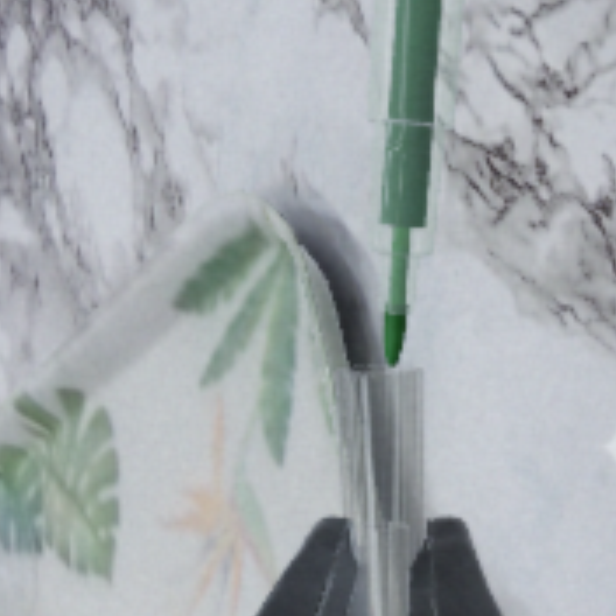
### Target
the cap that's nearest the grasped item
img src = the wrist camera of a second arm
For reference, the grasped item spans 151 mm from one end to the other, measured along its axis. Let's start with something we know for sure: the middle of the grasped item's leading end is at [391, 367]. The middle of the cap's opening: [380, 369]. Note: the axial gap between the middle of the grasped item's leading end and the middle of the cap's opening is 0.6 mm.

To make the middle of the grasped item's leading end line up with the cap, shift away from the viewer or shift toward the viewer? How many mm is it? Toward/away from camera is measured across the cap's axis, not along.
Unclear from this view: somewhere between 9 mm toward and 11 mm away. I'd look again from closer, or from another side.
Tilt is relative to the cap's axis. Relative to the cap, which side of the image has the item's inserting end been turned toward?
Left
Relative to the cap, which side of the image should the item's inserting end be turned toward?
Right
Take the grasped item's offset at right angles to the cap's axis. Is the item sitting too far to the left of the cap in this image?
No
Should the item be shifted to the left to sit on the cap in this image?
Yes
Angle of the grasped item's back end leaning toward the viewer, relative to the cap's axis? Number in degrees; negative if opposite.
2
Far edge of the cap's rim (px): [380, 366]
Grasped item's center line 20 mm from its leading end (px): [405, 189]
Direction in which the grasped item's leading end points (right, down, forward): [-0.09, 0.98, 0.18]
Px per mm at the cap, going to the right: 8.5
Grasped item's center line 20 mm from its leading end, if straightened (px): [388, 188]
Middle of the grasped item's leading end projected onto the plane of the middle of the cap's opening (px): [392, 373]
